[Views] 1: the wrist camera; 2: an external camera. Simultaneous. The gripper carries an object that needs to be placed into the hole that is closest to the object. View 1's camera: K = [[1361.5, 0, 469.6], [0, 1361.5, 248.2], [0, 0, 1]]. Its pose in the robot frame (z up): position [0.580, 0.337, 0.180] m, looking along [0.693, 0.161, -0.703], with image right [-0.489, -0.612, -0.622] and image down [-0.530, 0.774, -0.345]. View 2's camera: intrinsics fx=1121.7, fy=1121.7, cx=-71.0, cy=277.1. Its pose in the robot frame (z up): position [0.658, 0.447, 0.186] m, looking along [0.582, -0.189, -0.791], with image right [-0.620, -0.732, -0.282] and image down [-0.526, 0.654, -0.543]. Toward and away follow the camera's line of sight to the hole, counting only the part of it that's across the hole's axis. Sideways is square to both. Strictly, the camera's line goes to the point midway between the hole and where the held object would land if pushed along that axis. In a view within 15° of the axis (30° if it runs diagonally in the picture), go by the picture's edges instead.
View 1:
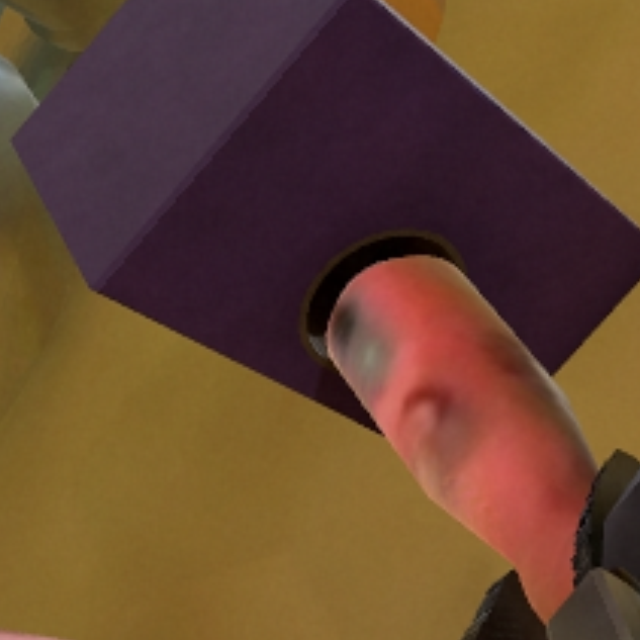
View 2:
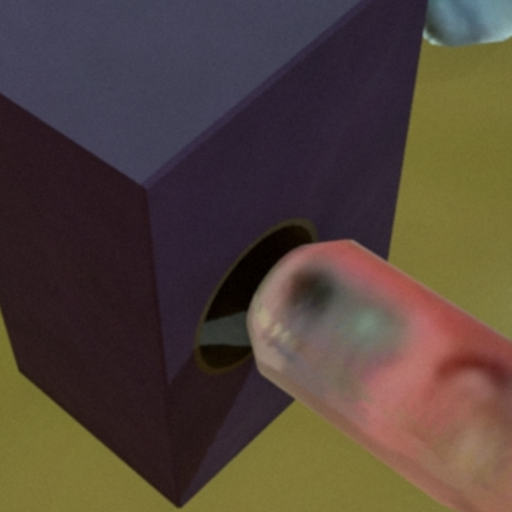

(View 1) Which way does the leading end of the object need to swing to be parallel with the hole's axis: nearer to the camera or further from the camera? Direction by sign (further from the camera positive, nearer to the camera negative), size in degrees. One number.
0

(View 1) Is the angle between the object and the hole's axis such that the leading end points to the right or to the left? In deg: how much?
right, 1°

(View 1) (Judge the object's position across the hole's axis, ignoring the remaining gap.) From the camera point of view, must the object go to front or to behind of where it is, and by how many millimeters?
To behind, 3.7 mm
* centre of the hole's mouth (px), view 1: x=386, y=303
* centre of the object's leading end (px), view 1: x=386, y=300
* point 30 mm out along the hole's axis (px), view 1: x=487, y=430
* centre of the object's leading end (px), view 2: x=281, y=290
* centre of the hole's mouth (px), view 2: x=258, y=297
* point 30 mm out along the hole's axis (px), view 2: x=443, y=423
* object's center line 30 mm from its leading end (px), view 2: x=472, y=422
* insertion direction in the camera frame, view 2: [-0.62, -0.53, 0.58]
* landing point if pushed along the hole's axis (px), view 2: x=263, y=278
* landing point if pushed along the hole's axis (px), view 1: x=376, y=288
